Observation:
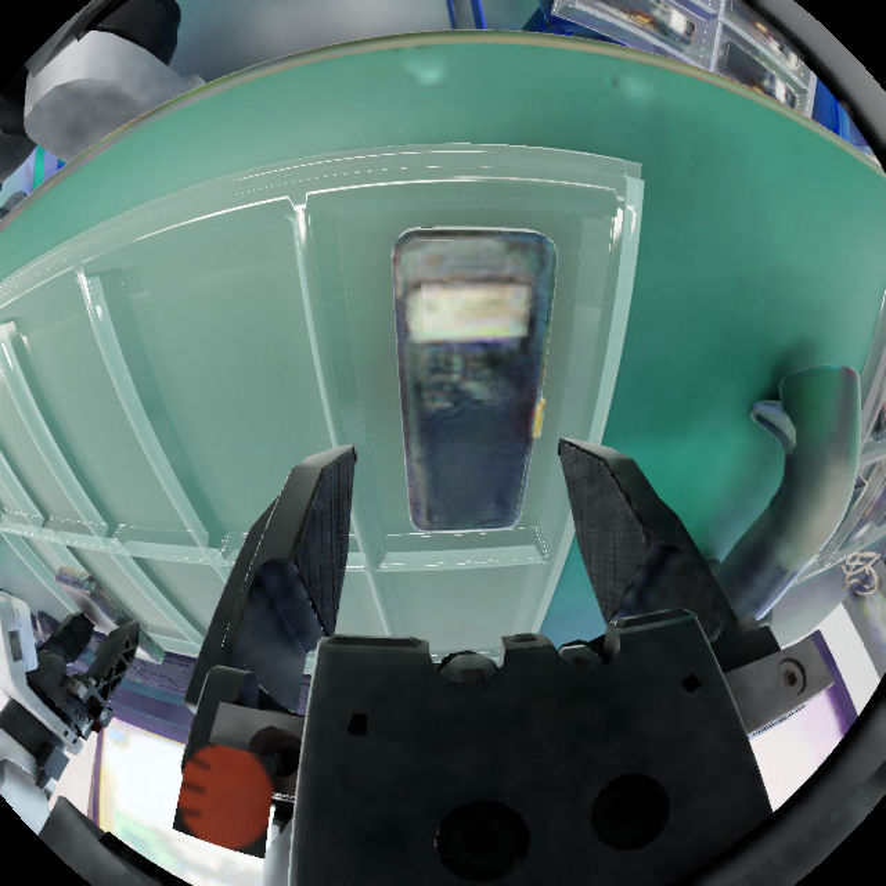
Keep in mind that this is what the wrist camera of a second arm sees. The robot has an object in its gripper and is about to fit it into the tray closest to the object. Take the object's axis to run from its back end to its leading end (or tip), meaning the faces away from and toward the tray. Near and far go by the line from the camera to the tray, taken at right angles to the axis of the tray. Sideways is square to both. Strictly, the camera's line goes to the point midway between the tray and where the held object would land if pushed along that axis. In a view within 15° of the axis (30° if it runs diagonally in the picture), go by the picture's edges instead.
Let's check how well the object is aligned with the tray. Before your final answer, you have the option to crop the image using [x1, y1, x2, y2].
[0, 440, 340, 780]
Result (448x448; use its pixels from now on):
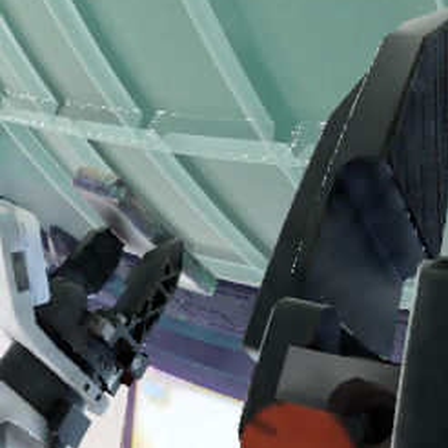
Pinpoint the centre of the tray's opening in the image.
(167, 221)
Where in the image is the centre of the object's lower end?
(151, 227)
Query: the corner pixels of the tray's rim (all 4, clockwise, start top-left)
(58, 132), (141, 148), (273, 286), (186, 266)
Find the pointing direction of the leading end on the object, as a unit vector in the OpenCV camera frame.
[-0.02, -0.58, 0.81]
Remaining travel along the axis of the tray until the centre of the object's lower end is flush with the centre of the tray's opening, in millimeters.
7.0 mm
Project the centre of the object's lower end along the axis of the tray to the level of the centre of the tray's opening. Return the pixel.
(155, 218)
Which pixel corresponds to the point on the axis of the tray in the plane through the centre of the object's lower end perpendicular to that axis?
(163, 230)
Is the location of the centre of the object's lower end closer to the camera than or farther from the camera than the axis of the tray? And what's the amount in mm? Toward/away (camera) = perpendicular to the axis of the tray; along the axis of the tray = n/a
Hard to tell from this view: somewhere between 6.0 mm farther and 23.0 mm farther. I'd look again from closer, or from another side.
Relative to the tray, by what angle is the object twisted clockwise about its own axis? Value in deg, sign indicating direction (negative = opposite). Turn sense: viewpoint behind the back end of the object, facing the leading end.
2
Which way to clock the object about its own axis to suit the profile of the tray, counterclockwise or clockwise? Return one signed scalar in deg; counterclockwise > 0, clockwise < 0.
2
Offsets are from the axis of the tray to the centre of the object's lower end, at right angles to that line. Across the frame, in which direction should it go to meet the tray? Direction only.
right
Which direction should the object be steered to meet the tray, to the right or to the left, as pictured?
It should be steered to the right.
